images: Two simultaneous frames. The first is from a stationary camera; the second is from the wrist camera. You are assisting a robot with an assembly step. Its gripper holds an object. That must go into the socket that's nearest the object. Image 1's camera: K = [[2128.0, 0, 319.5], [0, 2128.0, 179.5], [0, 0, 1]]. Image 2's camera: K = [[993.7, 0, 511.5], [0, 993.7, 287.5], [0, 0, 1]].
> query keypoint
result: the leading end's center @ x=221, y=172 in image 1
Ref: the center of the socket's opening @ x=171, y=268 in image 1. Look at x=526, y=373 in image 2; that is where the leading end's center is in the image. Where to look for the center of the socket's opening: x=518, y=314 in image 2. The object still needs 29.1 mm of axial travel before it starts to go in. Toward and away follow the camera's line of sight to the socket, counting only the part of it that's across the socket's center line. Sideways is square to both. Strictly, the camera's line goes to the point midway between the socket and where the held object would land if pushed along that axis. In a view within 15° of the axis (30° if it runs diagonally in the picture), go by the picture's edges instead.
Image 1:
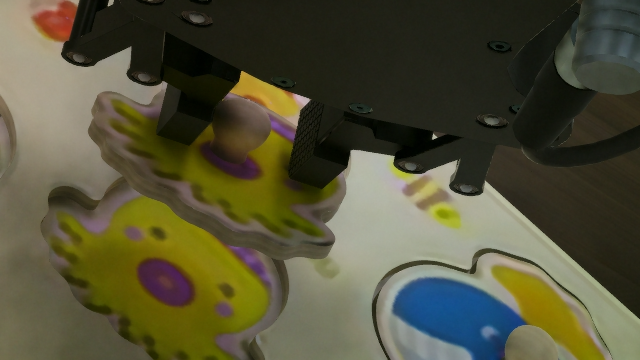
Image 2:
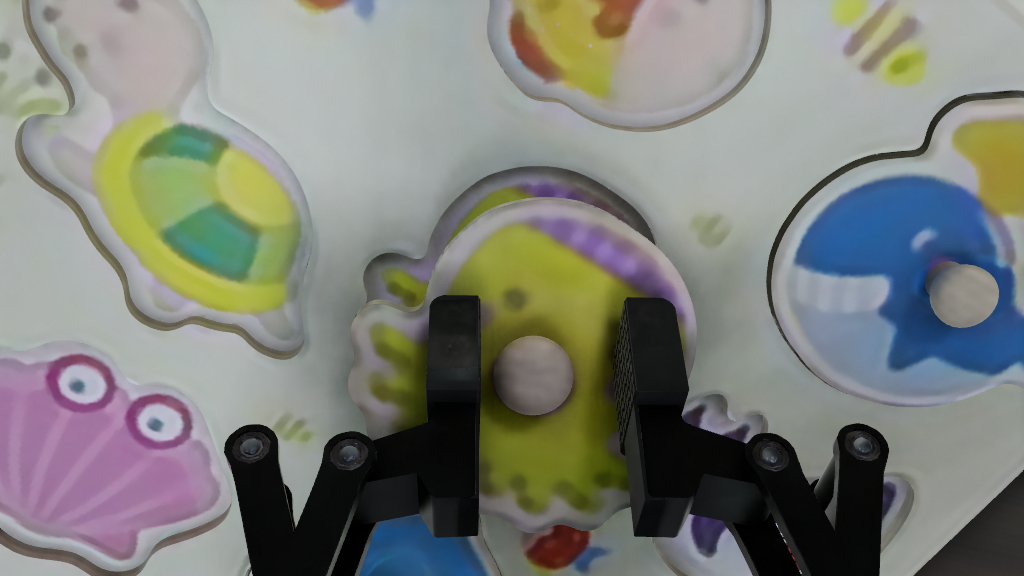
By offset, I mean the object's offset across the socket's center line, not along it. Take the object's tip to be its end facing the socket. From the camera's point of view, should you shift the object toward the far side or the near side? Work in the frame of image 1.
The near side
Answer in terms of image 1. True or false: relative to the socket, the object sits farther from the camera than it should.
True
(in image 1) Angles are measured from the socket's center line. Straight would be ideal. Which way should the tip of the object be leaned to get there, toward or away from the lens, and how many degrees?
Away from the lens, 11°
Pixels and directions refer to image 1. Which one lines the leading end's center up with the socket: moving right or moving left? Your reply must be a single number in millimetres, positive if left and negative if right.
-2.6
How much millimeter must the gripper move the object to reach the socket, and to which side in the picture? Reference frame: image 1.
2.6 mm to the right
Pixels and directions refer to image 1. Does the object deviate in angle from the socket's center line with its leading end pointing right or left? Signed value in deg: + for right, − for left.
+7
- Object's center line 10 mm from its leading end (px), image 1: x=239, y=134
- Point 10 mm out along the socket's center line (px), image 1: x=190, y=240
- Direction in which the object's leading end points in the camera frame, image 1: [-0.40, 0.79, 0.46]
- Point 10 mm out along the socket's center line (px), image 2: x=523, y=337
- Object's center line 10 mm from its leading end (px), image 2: x=530, y=390
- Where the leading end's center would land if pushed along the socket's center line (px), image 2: x=510, y=300
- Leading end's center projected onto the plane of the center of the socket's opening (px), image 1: x=166, y=255
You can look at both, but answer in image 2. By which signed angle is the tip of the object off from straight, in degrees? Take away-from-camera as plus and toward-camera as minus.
+14°
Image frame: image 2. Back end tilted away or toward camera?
toward
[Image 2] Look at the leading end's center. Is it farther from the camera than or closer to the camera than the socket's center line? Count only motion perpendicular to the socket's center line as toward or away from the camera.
Closer
